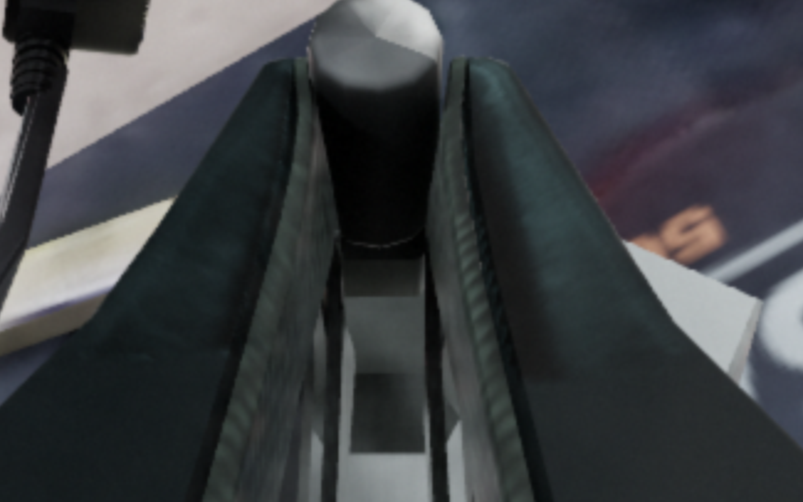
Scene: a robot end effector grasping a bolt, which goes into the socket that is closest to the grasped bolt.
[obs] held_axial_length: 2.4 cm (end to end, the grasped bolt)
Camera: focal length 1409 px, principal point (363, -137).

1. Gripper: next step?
It's lined up and straight, so push it straight in.
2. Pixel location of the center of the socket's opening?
(381, 366)
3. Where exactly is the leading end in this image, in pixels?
(377, 245)
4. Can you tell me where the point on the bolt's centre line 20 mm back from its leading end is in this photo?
(378, 74)
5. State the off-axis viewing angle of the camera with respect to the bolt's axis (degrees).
34 deg
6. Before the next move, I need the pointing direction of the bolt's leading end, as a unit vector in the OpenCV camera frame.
[0.00, 0.75, 0.66]
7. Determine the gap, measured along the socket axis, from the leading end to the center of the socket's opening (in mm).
14.9 mm
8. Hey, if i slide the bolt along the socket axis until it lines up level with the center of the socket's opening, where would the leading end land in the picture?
(380, 349)
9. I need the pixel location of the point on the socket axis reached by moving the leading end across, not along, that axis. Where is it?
(378, 262)
